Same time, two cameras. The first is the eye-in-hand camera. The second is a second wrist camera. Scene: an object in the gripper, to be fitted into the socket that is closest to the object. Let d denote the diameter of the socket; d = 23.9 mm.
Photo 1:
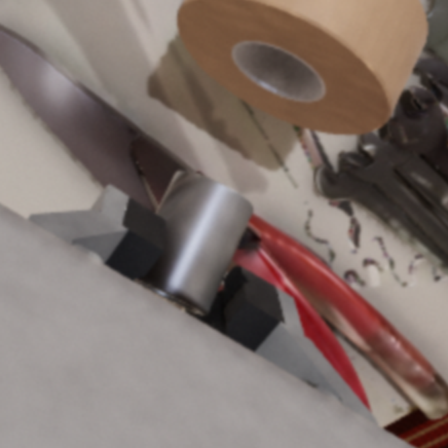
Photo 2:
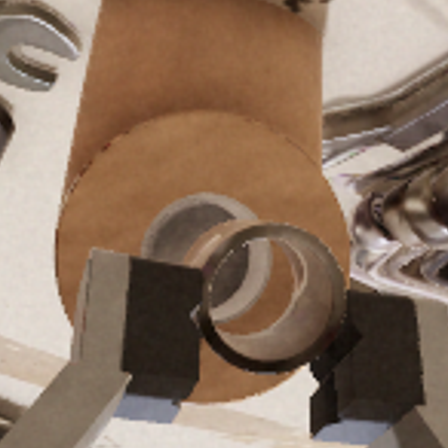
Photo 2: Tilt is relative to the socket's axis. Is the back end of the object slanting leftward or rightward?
It slants leftward.

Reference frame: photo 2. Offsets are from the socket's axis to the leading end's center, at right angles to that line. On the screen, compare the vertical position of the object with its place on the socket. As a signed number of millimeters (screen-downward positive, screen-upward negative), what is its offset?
+2.0 mm

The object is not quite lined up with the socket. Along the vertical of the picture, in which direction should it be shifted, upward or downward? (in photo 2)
Upward

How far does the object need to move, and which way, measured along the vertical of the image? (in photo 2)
2.0 mm toward the top
